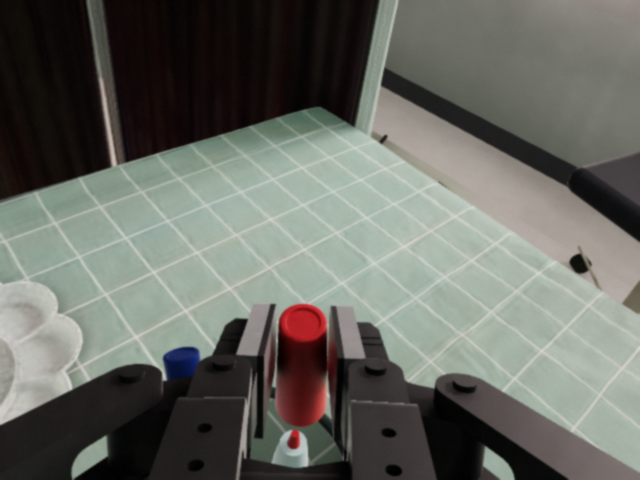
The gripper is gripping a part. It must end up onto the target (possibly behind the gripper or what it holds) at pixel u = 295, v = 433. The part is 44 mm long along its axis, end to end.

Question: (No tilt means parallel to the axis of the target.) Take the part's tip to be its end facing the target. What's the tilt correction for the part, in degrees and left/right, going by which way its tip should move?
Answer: 4° left

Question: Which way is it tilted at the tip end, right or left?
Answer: right

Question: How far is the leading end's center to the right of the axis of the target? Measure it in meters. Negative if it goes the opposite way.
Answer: 0.000
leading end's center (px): (300, 402)
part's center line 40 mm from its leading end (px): (302, 330)
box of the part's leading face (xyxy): [275, 379, 326, 427]
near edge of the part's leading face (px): (296, 426)
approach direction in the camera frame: [-0.12, 0.74, 0.66]
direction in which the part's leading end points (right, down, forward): [-0.04, 0.72, 0.69]

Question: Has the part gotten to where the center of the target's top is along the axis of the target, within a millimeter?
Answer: no
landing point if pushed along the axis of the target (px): (295, 433)
